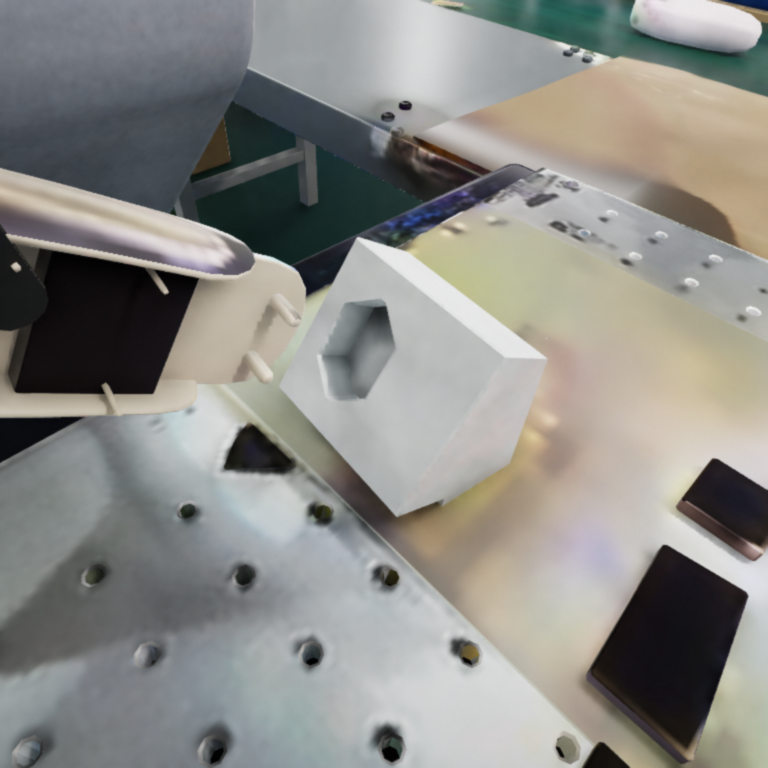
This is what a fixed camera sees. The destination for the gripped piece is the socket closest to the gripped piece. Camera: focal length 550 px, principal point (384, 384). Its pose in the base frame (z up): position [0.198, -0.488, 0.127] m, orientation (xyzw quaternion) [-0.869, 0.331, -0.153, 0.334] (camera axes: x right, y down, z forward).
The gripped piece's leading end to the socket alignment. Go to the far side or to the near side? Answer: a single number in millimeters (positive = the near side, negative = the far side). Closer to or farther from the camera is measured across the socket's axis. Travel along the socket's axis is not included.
0
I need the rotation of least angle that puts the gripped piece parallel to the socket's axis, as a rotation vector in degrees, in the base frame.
[3, 1, 5]
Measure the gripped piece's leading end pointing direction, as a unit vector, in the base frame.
[0.84, -0.10, -0.53]
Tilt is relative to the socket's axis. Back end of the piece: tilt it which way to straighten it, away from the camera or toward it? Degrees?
Toward the camera, 5°
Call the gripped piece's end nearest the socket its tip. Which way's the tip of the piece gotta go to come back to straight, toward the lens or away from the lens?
Away
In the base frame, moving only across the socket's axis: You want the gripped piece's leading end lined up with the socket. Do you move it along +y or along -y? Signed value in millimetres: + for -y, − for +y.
2
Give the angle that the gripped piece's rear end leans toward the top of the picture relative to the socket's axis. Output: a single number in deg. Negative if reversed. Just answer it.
2
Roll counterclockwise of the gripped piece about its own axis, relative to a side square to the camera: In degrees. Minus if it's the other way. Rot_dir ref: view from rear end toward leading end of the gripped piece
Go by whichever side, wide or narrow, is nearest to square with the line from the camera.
-30
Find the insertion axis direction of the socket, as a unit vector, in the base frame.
[0.84, 0.00, -0.54]
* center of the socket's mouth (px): (354, 351)
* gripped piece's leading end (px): (294, 329)
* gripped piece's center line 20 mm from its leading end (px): (208, 319)
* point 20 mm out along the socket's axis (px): (294, 349)
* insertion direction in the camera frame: [0.59, -0.02, 0.81]
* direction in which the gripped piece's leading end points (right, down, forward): [0.66, 0.02, 0.75]
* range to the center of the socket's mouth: 13.3 cm
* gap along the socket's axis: 20 mm
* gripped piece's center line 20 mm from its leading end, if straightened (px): (214, 323)
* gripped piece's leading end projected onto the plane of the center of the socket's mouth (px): (355, 334)
